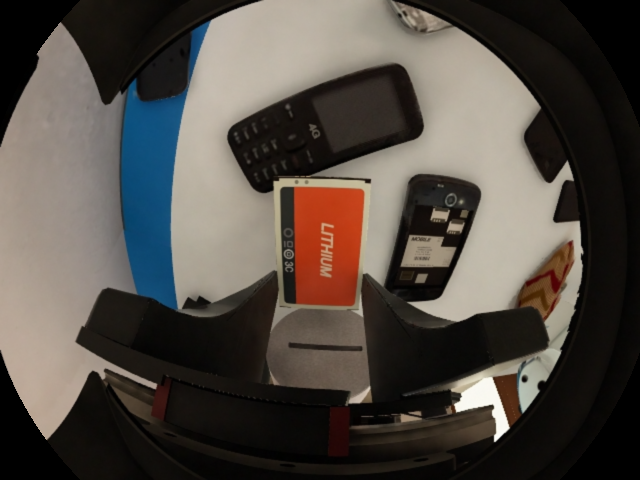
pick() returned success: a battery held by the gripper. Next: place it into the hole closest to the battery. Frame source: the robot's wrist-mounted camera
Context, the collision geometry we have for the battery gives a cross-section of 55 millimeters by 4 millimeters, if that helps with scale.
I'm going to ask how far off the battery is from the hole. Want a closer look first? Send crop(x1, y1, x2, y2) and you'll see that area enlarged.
crop(180, 120, 450, 390)
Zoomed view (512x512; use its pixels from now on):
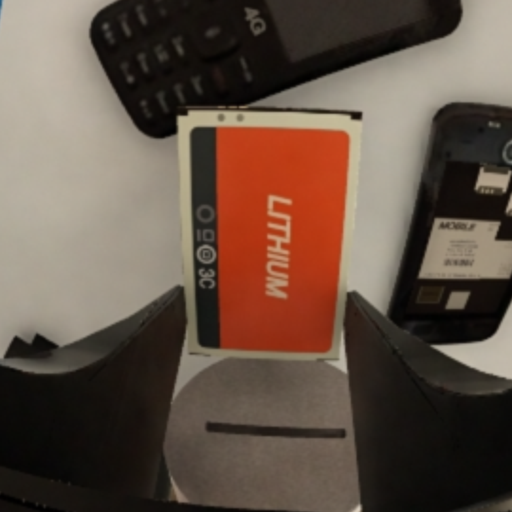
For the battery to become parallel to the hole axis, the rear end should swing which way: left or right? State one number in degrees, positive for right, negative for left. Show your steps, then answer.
Leading end at (263, 355)
50 mm back along its center line: (266, 225)
If it were straight, that would be at (270, 242)
The difference has a component of 5.8 px left
At about 3.28 px/mm, that's 5.8 / 3.28 = 1.8 mm
Its rear end leans asin(1.8 / 50) = 2° that way, so its leading end points right
So: +2
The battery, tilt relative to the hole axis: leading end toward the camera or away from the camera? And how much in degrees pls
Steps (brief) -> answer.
Leading end at (263, 355)
50 mm back along its center line: (266, 225)
If it were straight, that would be at (270, 242)
The difference has a component of 20.3 px away from the camera
At about 1.82 px/mm, that's 20.3 / 1.82 = 11.2 mm
Its rear end leans asin(11.2 / 50) = 13° that way, so its leading end points toward the camera
So: toward, 13°
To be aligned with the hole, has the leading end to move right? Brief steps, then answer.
Leading end at (263, 355), hole at (275, 431)
Gap along the axis ≈ 29.6 mm
Pushed straight in, it lands at (260, 401)
Its miss has a component of 17.6 px left
Scale that way ≈ 2.5 px/mm
Offset = 17.6 / 2.5 = 7.0 mm
So: yes
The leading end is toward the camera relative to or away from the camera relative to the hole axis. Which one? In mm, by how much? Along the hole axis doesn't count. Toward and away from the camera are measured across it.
away, 14.2 mm
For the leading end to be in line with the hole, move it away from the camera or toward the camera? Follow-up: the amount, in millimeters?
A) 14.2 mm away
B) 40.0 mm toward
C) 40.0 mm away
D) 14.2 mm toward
D
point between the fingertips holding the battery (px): (264, 284)
